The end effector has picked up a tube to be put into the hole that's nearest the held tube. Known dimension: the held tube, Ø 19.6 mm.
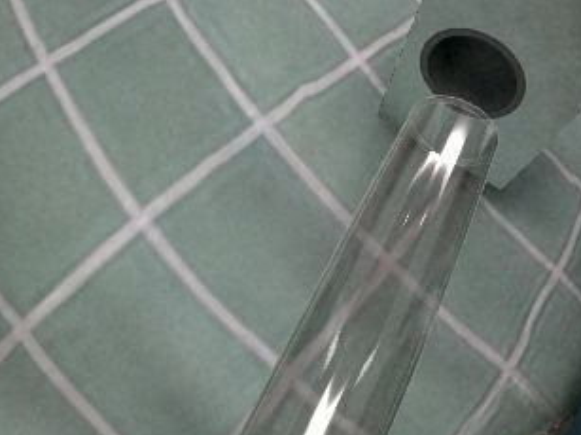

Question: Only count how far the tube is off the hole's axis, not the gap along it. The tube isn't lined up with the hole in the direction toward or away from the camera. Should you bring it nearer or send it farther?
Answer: Farther
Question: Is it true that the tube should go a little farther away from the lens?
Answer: Yes
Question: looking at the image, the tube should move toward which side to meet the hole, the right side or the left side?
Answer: the left side
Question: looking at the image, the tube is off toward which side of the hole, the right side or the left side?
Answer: the right side
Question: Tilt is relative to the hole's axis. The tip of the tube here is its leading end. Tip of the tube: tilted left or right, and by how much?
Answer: Left by 4°
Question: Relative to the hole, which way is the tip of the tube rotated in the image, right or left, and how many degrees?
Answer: Left, 4 degrees
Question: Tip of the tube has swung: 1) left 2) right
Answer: 1
